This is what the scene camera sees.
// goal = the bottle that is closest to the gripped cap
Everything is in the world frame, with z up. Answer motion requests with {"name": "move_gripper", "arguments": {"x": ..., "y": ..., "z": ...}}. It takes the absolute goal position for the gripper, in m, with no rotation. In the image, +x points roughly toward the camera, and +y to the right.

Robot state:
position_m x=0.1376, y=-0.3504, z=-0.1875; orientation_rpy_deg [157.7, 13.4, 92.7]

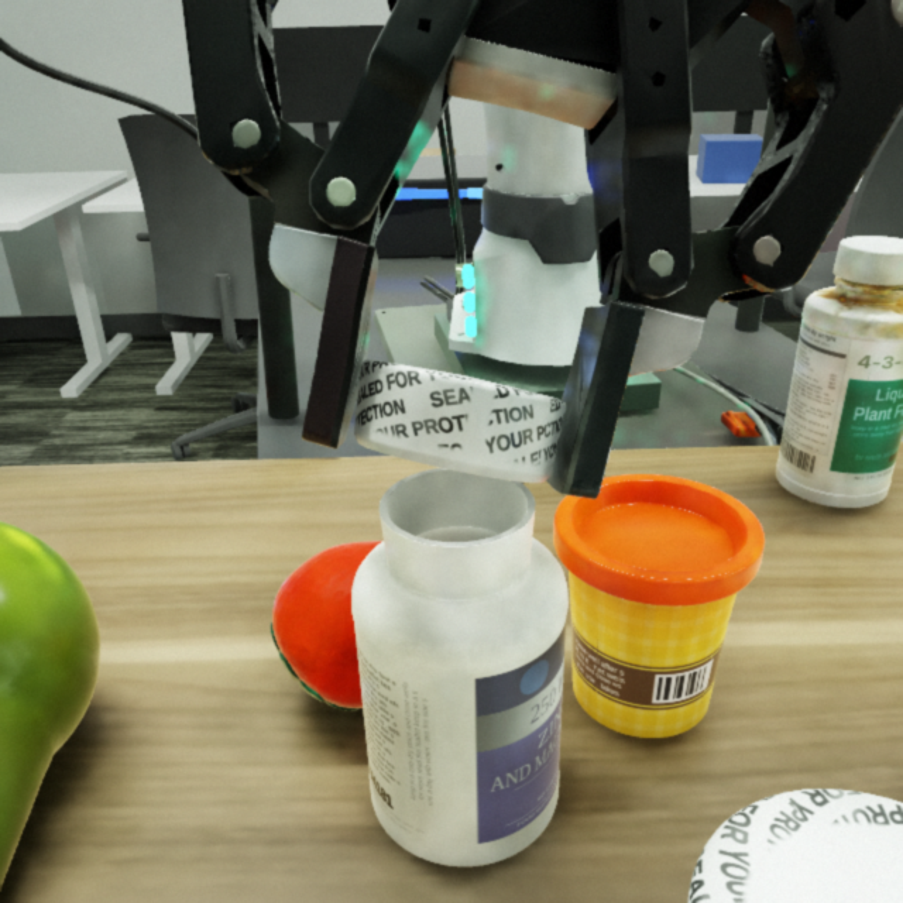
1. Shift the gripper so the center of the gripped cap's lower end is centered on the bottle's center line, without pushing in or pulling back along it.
{"name": "move_gripper", "arguments": {"x": 0.1357, "y": -0.3498, "z": -0.1875}}
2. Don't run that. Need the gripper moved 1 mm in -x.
{"name": "move_gripper", "arguments": {"x": 0.1366, "y": -0.3504, "z": -0.1875}}
